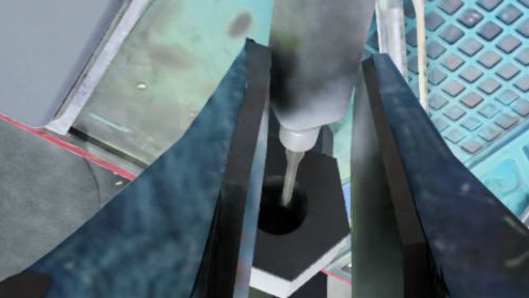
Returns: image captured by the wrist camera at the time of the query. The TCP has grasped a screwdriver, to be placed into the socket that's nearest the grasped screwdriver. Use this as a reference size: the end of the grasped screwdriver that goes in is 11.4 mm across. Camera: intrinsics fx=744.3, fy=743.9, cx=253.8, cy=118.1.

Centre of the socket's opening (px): (278,204)
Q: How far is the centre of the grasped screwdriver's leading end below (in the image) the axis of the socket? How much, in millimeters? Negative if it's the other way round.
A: +0.8
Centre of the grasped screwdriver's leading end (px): (285,202)
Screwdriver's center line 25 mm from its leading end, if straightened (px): (289,177)
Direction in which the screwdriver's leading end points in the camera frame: [-0.06, 0.60, 0.80]
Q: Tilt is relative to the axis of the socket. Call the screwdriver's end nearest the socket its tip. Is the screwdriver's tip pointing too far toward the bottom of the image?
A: Yes
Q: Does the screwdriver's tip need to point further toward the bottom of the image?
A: No
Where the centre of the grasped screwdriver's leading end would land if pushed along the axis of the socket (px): (284,208)
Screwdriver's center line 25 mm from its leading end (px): (297,138)
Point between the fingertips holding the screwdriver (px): (313,43)
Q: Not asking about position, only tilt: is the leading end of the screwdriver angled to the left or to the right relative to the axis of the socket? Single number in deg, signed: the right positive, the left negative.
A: -4
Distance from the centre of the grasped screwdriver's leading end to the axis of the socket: 1.8 mm
